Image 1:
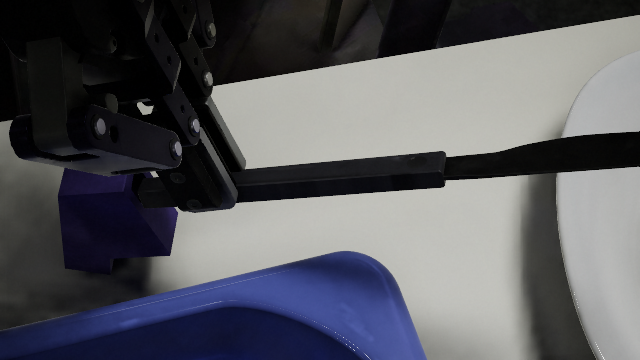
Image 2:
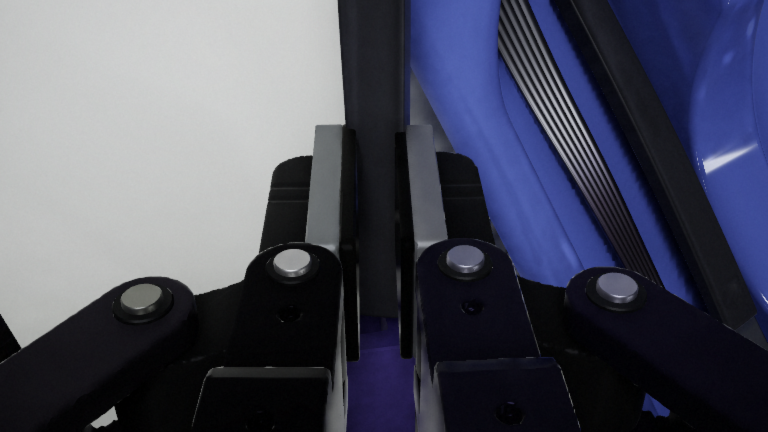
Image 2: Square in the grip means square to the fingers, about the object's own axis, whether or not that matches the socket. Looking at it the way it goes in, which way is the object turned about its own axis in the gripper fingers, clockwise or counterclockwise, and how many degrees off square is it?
10° clockwise

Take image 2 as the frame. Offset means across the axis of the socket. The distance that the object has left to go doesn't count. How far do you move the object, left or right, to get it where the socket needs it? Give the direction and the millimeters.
5.1 mm left

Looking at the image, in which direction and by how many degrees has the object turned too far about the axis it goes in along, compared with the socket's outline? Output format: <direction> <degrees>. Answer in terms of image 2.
clockwise 20

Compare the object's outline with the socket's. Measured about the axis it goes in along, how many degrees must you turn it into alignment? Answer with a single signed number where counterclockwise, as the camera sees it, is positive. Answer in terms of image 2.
+20 degrees

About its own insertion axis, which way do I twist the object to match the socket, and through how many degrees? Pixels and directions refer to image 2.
Counterclockwise, through 20 degrees.
